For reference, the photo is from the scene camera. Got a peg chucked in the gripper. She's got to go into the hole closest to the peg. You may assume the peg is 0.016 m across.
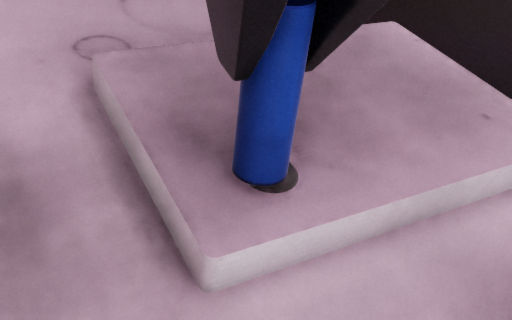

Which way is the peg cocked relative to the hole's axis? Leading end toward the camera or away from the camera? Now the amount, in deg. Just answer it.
toward, 5°
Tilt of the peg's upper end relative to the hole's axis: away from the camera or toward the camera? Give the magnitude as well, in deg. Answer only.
away, 5°
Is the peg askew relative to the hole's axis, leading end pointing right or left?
right
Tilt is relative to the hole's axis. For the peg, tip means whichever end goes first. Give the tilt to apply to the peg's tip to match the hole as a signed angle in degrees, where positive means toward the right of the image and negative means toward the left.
-3°
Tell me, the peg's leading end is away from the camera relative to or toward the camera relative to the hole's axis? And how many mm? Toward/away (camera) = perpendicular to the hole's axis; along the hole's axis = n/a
toward, 2.8 mm
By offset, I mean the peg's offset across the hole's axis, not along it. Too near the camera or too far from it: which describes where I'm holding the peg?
Too near the camera.
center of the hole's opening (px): (269,172)
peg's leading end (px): (259,171)
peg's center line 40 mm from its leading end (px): (277,37)
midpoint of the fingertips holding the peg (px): (261,70)
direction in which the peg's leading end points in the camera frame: [-0.11, 0.83, 0.55]
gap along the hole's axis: 2.2 mm
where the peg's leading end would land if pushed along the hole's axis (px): (258,176)
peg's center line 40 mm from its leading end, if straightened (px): (284,44)
